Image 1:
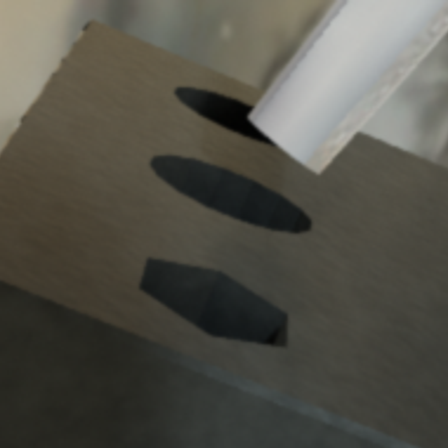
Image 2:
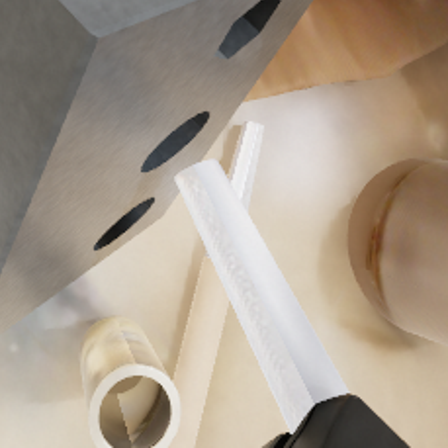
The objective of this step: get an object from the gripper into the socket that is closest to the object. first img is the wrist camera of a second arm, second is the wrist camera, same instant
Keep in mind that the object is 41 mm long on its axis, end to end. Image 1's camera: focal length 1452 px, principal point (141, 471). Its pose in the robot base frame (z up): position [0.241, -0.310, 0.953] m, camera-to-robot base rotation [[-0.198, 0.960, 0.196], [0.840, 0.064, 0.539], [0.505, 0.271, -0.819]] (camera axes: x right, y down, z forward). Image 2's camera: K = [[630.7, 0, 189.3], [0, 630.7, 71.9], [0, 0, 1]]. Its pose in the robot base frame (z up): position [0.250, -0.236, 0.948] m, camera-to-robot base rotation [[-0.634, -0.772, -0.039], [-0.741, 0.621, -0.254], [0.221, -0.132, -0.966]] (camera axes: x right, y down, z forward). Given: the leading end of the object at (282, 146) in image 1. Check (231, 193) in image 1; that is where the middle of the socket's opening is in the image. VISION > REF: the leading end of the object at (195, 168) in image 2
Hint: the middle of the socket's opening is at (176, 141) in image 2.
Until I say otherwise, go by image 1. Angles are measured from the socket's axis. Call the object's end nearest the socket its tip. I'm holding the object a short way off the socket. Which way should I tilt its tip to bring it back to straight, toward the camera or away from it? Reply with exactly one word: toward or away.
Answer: away
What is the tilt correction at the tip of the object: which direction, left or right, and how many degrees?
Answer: Right, 16°
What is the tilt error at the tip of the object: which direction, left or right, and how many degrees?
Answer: Left, 16°
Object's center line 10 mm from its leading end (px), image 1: (380, 29)
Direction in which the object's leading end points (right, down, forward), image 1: [-0.62, 0.70, 0.36]
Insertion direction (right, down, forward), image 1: [-0.36, 0.81, 0.47]
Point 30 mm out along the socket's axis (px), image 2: (344, 322)
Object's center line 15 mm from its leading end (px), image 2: (252, 278)
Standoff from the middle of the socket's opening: 4.8 mm
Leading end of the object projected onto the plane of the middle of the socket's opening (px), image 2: (170, 141)
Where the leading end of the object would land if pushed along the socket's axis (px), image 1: (254, 208)
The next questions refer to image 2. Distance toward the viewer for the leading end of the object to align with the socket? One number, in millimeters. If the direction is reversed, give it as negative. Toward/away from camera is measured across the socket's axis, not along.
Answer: -2.2
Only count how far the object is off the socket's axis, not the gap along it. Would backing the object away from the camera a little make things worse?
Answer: No
